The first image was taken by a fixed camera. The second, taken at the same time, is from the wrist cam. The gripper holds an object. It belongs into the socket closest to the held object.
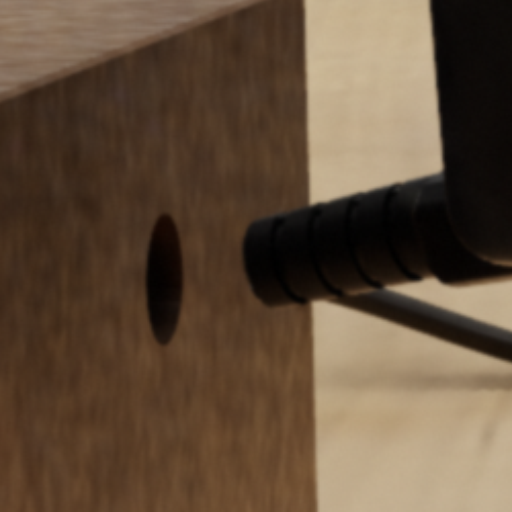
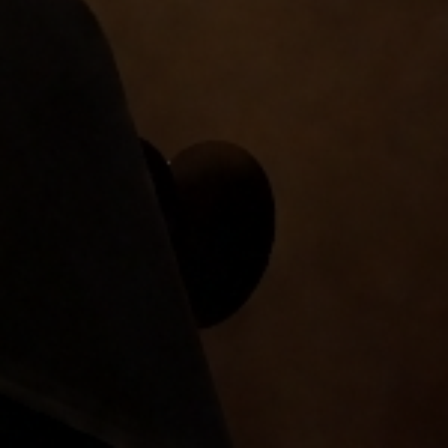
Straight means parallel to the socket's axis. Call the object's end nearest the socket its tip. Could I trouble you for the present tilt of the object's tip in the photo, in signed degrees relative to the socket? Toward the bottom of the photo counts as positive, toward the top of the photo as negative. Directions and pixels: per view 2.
-5°
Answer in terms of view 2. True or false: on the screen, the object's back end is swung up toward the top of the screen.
False
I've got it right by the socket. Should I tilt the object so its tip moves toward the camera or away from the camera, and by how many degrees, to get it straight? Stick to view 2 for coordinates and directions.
Tip toward the camera, 18°
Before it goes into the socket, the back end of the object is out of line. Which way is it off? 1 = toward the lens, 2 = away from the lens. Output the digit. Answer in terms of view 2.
1
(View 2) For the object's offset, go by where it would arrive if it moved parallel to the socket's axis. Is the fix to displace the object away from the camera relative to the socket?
Yes
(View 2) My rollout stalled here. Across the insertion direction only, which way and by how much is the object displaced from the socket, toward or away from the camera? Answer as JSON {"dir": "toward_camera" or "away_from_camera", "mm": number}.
{"dir": "toward_camera", "mm": 2.6}
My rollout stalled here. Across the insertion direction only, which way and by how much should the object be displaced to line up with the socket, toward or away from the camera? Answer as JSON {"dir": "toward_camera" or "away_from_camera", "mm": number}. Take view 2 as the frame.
{"dir": "away_from_camera", "mm": 2.6}
